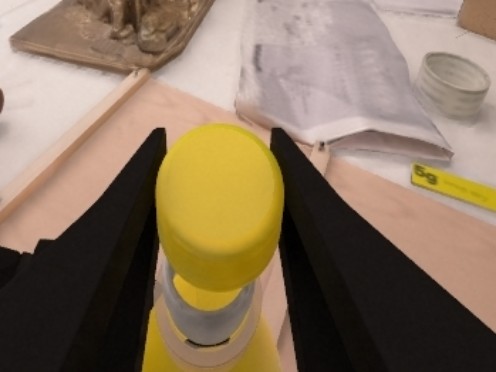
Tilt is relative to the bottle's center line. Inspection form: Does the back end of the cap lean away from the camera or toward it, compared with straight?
The back end leans 7° toward the camera.
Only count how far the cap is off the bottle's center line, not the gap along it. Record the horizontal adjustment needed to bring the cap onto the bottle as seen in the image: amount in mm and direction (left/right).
3 mm left
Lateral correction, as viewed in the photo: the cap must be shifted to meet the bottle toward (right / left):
Left
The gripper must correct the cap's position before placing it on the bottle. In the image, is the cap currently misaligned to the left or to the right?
To the right
